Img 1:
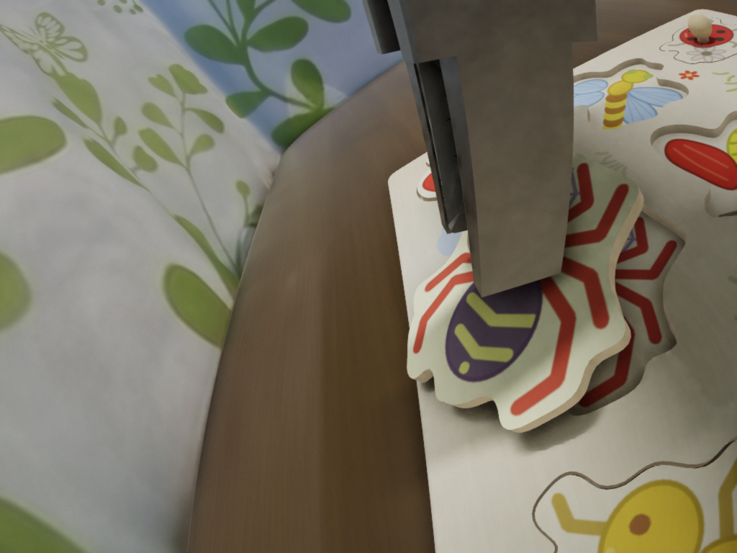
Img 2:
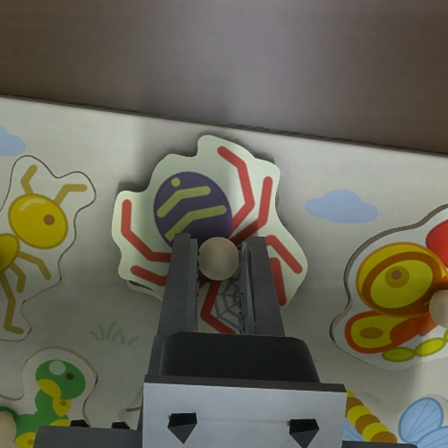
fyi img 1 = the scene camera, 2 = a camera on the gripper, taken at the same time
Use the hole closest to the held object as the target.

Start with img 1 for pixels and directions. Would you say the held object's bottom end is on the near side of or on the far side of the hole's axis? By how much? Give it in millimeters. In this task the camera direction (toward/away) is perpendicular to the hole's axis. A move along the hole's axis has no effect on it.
3.4 mm to the near side

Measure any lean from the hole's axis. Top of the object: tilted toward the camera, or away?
Toward

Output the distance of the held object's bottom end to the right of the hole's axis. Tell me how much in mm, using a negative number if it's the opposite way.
-11.2

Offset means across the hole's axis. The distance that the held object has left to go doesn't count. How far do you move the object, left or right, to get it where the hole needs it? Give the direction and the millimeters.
11.2 mm right

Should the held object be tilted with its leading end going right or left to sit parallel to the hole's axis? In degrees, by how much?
15 deg left

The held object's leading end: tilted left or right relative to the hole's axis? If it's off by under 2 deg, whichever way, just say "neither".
right
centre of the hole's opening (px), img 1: (568, 283)
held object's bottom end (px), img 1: (516, 281)
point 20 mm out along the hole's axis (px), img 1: (547, 225)
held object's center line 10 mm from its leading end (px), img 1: (489, 259)
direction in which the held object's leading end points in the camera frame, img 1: [0.78, 0.45, 0.44]
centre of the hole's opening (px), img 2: (213, 258)
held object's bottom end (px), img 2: (211, 240)
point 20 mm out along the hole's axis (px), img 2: (215, 286)
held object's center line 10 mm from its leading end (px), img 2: (212, 245)
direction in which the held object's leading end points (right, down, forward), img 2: [0.01, 0.01, 1.00]
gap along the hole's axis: 12.2 mm
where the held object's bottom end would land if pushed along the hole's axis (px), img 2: (210, 226)
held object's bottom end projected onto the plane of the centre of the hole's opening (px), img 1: (532, 312)

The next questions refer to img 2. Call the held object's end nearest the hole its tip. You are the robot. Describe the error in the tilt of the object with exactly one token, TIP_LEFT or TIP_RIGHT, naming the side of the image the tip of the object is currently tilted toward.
TIP_LEFT

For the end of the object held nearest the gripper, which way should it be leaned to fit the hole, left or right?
left

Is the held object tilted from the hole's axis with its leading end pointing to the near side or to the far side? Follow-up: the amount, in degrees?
16 deg to the far side

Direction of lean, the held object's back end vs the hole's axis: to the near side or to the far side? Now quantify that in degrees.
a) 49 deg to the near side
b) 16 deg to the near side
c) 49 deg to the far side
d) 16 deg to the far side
b
